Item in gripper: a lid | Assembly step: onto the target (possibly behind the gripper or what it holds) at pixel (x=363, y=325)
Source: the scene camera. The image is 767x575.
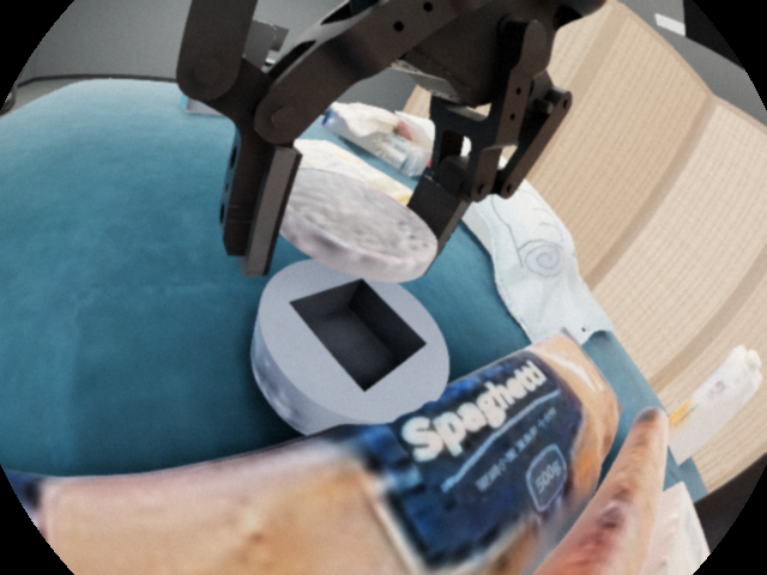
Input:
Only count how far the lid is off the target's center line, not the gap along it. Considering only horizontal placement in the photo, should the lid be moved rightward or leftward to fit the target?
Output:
It should be moved rightward.
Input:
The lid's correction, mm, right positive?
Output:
18 mm
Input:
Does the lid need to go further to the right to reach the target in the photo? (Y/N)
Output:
Y
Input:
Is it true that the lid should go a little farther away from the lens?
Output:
No
